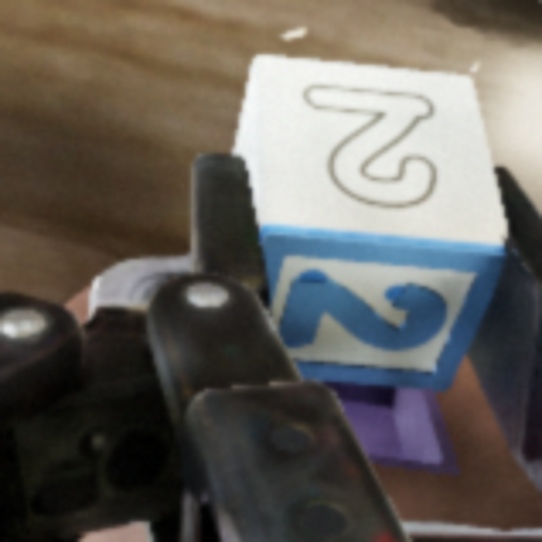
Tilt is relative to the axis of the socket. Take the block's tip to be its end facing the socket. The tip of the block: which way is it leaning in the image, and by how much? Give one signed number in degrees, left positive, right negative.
4.2°
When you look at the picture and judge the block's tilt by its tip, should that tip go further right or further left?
The tip should go further right.
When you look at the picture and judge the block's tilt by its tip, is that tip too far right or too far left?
The tip is too far left.
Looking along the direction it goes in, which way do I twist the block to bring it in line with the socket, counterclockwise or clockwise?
Twist it 3.9° clockwise.
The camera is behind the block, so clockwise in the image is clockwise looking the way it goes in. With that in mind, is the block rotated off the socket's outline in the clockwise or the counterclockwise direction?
It's rotated off in the counterclockwise direction.
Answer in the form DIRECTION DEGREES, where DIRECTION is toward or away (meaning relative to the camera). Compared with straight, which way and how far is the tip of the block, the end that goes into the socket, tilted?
away 25.2
